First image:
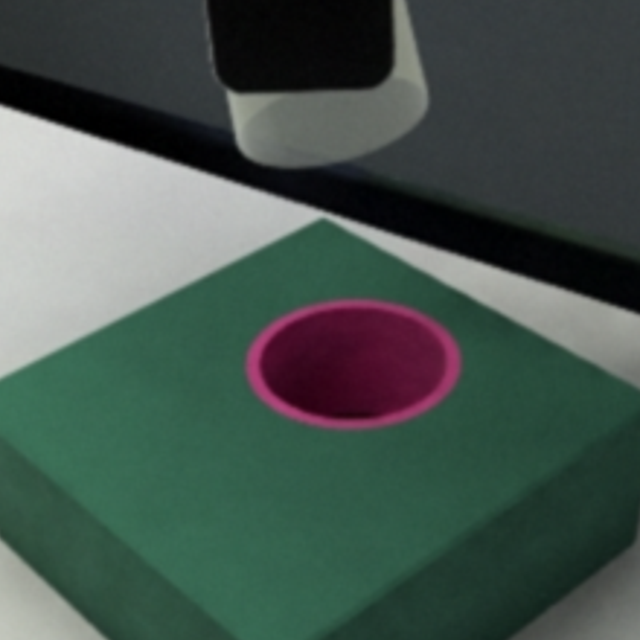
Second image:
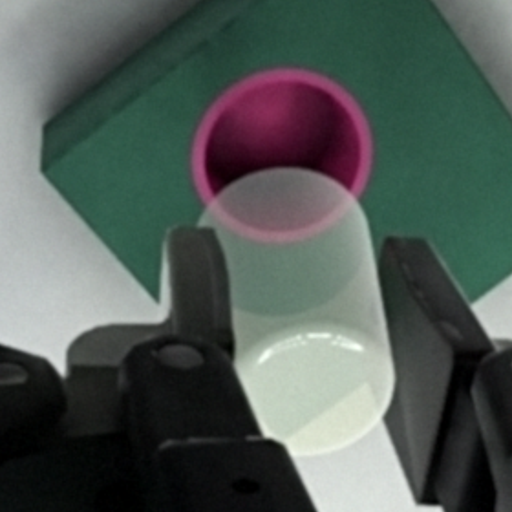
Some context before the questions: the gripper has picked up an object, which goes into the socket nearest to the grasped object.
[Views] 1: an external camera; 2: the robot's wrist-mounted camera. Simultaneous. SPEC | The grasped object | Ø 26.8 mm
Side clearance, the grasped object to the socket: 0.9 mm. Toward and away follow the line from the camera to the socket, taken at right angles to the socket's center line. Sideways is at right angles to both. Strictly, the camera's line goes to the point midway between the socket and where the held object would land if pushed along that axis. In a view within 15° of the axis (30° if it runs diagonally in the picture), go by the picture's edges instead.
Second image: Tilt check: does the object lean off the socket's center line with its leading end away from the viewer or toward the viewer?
toward
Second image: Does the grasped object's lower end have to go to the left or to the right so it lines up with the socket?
right
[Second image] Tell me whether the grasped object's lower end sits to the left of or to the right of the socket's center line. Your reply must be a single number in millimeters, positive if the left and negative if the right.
6.7
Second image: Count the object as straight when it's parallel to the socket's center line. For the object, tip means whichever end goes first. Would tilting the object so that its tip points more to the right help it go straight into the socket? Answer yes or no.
no
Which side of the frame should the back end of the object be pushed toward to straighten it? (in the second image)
Right
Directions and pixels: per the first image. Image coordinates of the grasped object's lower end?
x=332, y=119
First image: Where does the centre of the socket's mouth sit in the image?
x=353, y=360
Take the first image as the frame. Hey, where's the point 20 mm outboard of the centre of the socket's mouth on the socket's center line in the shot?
x=351, y=246
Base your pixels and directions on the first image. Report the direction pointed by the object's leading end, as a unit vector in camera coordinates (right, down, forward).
[0.22, 0.73, 0.65]
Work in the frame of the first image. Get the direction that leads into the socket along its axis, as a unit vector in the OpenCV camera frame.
[0.04, 0.72, 0.70]
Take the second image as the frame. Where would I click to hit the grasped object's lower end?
x=281, y=244
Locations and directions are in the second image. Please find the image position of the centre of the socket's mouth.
x=283, y=157
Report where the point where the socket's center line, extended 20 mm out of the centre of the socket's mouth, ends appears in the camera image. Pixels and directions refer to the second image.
x=304, y=196
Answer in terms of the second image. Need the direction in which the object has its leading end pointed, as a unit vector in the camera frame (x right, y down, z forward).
[0.00, -0.51, 0.86]
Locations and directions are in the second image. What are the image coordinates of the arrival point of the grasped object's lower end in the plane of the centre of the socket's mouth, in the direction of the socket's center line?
x=247, y=168
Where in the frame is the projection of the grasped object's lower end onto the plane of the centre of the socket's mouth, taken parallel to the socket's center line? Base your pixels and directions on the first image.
x=337, y=336
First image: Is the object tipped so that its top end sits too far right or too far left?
left
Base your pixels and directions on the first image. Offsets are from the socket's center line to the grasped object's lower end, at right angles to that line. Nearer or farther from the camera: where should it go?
nearer
